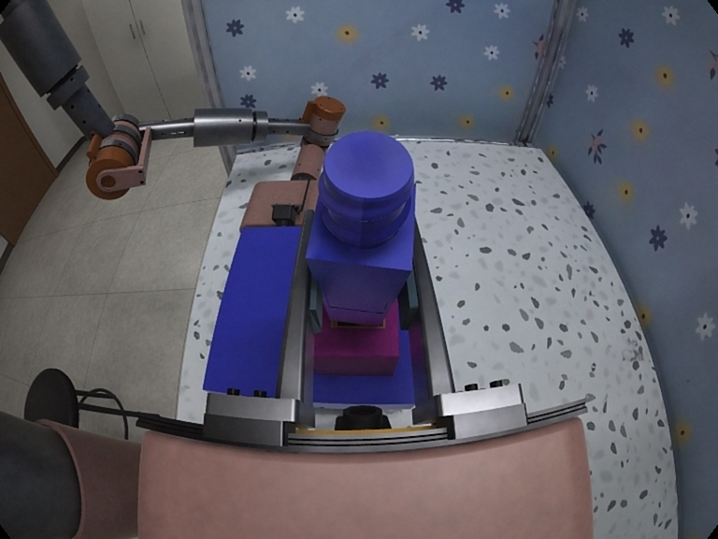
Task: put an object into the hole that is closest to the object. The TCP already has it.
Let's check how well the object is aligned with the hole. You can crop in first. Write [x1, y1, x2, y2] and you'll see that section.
[270, 100, 550, 380]
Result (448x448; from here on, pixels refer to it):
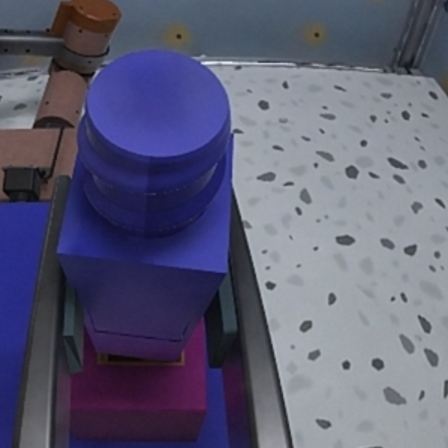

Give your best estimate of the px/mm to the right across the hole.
2.6

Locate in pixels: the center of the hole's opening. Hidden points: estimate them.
(141, 325)

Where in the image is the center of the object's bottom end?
(141, 318)

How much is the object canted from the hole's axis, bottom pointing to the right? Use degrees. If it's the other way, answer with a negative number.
-1.7

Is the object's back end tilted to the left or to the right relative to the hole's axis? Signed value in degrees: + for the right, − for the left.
1.7

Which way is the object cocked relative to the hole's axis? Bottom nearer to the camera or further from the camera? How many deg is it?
Further, 14.0 degrees

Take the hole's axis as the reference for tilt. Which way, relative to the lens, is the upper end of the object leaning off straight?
Toward the lens

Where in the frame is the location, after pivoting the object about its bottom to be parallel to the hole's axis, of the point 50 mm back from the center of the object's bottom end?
(137, 238)

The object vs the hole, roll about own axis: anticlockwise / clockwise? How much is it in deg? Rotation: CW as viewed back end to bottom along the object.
Clockwise, 5.7 degrees

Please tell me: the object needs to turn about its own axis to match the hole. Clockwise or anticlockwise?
Anticlockwise

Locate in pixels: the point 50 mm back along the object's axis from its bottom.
(144, 275)

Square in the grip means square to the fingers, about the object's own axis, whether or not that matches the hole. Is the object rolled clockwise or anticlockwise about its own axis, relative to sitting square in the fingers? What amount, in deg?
Clockwise, 8.2 degrees

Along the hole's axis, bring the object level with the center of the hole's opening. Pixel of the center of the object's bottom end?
(141, 326)
